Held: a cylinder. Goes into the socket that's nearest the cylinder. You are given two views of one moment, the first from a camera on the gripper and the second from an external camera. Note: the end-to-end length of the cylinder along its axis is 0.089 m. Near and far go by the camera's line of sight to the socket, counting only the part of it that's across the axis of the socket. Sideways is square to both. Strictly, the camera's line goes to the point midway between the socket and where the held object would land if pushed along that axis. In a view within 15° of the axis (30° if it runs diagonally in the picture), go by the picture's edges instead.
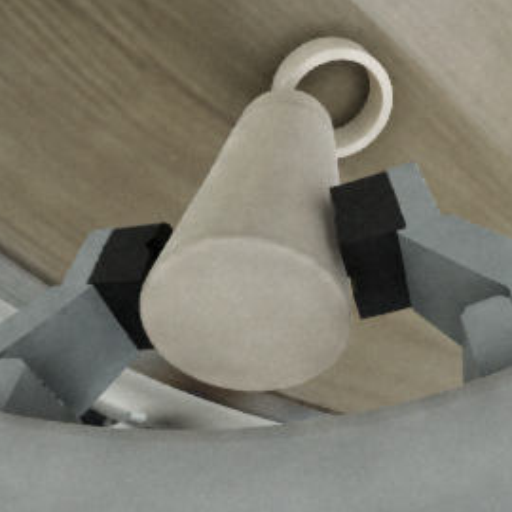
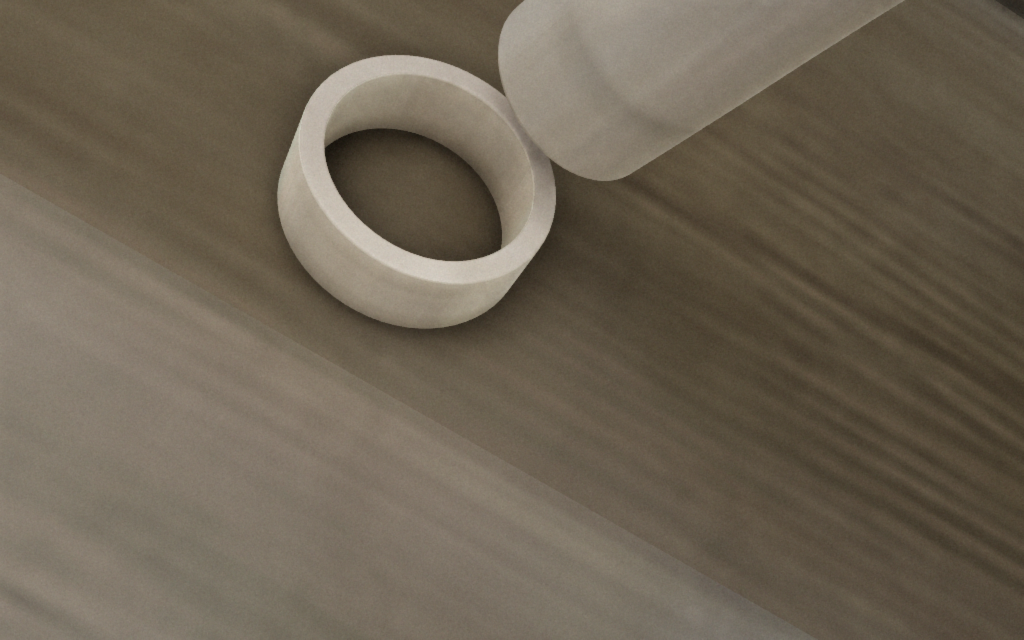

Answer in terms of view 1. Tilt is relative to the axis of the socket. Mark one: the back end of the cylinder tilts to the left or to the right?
left
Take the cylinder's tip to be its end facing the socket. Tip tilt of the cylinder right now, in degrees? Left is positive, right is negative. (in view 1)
-7°
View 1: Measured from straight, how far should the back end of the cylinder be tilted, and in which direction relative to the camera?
14°, away from the camera
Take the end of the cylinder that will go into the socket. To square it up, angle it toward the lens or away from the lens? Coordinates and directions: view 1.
Toward the lens
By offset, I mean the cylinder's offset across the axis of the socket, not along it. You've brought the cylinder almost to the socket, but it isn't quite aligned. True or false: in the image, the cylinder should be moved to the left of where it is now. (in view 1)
False
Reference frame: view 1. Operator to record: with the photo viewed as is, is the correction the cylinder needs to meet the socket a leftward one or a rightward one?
Rightward
